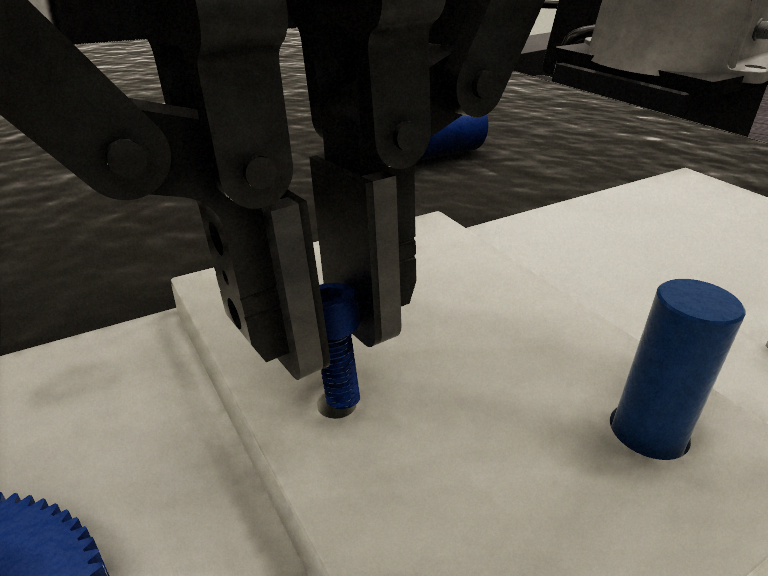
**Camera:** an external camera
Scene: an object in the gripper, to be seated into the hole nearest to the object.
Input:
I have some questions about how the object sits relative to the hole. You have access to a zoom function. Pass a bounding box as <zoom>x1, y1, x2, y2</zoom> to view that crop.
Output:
<zoom>210, 290, 400, 480</zoom>
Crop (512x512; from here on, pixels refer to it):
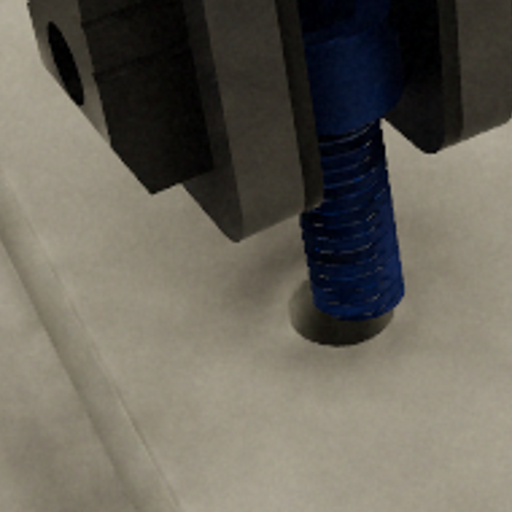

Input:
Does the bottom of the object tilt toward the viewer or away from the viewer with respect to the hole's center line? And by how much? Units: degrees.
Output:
9° toward

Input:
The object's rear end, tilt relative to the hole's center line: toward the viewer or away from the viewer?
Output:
Away

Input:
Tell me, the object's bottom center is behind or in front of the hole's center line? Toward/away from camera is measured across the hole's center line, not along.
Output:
In front

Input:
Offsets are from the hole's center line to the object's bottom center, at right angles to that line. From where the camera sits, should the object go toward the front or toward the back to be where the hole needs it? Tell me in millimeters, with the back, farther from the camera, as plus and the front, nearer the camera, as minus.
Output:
+3.3 mm

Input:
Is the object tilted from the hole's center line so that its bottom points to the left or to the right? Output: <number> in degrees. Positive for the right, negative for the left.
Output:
6

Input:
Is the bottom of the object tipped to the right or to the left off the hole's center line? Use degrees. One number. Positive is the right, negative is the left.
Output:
6

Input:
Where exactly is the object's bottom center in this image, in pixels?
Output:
(359, 295)

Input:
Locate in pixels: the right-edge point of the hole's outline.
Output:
(392, 303)

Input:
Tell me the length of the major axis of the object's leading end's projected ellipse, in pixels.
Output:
93

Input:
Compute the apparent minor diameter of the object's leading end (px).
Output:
53

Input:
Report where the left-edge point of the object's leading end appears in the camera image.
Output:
(312, 302)

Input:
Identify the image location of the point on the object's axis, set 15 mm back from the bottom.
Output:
(335, 140)

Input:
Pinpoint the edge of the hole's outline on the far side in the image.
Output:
(339, 269)

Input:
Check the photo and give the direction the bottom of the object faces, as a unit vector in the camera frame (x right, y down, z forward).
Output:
[0.10, 0.91, 0.41]

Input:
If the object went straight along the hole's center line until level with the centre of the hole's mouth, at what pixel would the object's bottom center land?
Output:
(360, 332)

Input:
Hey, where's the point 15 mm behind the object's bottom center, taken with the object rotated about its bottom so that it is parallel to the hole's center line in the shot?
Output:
(355, 156)

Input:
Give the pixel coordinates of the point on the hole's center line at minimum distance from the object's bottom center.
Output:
(339, 269)
